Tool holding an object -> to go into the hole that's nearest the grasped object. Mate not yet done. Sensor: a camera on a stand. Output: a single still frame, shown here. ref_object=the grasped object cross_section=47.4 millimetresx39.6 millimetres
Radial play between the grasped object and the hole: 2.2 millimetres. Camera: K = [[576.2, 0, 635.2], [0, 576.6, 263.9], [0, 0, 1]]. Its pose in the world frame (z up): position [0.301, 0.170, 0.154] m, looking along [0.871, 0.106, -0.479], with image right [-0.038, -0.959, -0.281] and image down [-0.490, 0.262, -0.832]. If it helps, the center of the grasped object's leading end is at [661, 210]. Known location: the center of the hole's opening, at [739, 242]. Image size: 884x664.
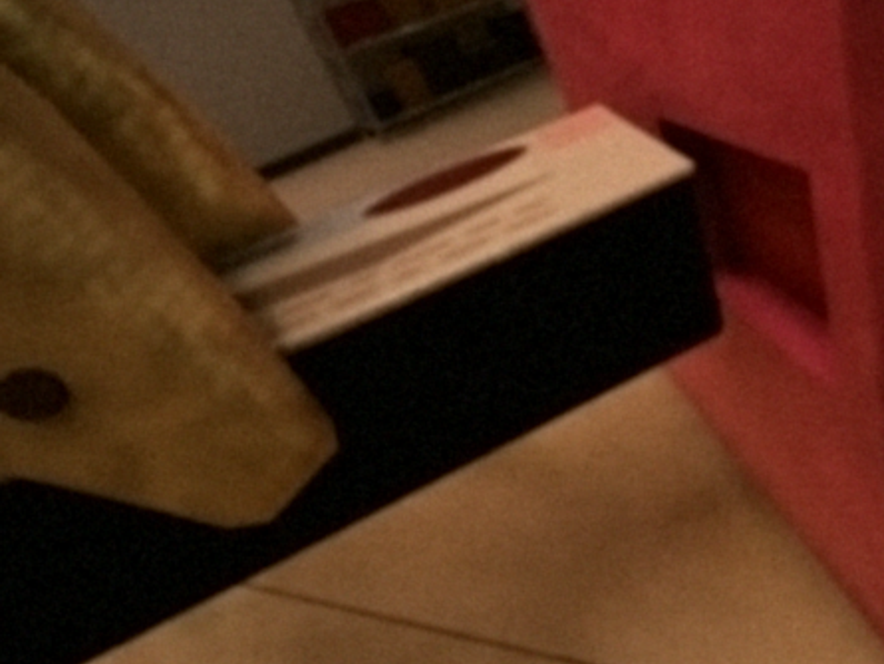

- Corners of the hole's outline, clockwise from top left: [656, 116], [808, 170], [841, 396], [702, 281]
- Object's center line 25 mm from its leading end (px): [557, 258]
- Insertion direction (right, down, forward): [0.88, -0.42, 0.21]
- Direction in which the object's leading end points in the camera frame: [0.89, -0.42, 0.20]
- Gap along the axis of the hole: 7.4 mm
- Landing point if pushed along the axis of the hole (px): [690, 197]
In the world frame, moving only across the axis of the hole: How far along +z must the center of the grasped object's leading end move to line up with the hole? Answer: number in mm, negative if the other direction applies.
-4.5
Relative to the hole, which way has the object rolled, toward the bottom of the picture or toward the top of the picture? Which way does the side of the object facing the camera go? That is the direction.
Down
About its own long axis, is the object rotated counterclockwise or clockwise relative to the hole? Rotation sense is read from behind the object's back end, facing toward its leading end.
Clockwise
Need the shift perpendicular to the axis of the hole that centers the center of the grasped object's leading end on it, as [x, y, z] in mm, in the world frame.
[-17.4, -6.7, -4.5]
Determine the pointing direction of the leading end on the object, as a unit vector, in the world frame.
[0.35, -0.94, 0.01]
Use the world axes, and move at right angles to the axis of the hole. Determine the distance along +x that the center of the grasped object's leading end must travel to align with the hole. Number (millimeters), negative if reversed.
-17.4
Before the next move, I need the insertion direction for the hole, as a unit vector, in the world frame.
[0.36, -0.93, 0.00]
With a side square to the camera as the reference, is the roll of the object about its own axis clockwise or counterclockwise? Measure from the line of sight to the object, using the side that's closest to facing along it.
Clockwise
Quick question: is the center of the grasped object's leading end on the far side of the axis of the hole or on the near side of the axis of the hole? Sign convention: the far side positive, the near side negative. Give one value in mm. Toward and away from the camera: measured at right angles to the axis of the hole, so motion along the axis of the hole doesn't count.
14.3
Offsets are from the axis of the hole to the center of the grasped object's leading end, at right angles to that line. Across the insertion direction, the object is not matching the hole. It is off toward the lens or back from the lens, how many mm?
Back from the lens, 14.3 mm.
